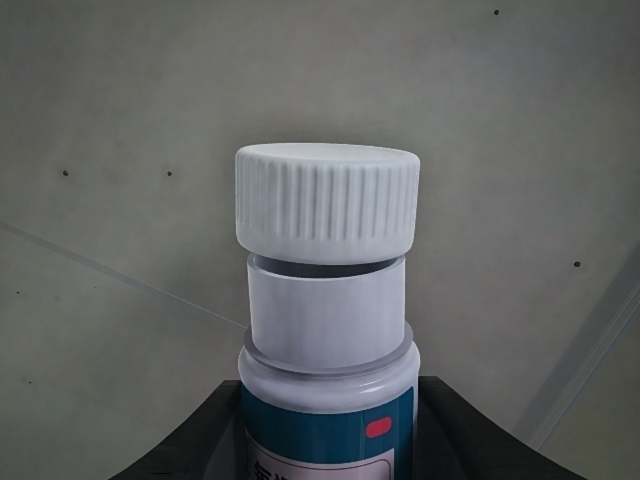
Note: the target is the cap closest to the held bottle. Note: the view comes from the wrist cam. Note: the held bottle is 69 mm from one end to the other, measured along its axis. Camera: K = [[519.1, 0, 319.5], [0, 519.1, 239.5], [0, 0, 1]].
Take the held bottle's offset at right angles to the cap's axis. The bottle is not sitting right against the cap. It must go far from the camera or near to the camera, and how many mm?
Far from the camera, by 5.1 mm.
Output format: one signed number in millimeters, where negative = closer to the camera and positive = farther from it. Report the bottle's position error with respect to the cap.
-5.1
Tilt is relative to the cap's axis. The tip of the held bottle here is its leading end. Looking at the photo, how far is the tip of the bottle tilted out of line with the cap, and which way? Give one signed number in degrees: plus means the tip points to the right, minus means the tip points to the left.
-4°
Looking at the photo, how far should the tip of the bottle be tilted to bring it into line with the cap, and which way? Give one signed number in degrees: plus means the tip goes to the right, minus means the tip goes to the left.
4°
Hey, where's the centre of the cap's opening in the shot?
[324, 238]
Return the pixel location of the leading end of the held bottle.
[325, 254]
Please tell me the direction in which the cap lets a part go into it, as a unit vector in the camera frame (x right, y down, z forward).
[0.03, -0.96, -0.27]
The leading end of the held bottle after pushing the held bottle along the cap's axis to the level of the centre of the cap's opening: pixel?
[326, 245]
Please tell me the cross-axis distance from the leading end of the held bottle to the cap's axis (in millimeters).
5.1
